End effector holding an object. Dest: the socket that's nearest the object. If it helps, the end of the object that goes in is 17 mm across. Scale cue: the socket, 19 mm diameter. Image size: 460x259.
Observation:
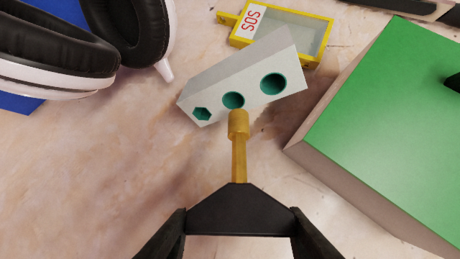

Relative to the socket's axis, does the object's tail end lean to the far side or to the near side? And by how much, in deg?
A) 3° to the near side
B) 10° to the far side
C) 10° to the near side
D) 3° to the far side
B

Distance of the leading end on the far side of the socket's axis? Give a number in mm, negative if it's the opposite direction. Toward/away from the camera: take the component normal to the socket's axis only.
-2.3
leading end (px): [238, 113]
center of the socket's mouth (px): [233, 100]
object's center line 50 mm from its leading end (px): [239, 174]
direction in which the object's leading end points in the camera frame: [0.02, -0.86, 0.51]
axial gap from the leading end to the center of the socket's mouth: 18.2 mm
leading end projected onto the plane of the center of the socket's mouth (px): [240, 99]
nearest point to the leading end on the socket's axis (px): [231, 114]
